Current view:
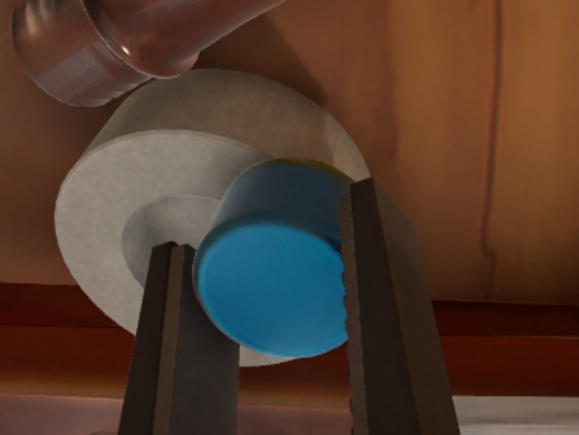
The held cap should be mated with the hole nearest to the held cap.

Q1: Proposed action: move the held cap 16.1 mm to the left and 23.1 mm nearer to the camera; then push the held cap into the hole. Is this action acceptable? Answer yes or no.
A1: No. That move goes the wrong way. Tilt the held cap's rear end 6° further from the camera, pivoting on its leading end. Shift the held cap 16.1 mm to the left and 23.1 mm further from the camera. Then slide it straight in.

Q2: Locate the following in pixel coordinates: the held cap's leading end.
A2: (299, 224)

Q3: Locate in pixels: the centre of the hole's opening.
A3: (203, 261)

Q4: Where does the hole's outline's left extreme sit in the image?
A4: (122, 231)

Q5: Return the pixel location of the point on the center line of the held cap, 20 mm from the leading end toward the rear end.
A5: (278, 290)

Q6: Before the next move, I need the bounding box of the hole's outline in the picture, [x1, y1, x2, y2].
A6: [121, 194, 286, 321]

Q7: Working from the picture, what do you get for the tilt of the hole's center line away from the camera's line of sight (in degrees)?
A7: 48°

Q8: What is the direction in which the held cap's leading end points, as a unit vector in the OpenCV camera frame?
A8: [0.15, -0.42, 0.90]

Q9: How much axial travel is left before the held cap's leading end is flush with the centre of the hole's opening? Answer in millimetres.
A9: 2.9 mm

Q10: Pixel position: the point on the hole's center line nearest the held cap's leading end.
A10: (199, 271)

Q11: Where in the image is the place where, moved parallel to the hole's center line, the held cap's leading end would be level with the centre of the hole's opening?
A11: (302, 215)

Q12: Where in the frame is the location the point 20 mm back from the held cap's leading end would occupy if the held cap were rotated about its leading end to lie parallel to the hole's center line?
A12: (276, 299)
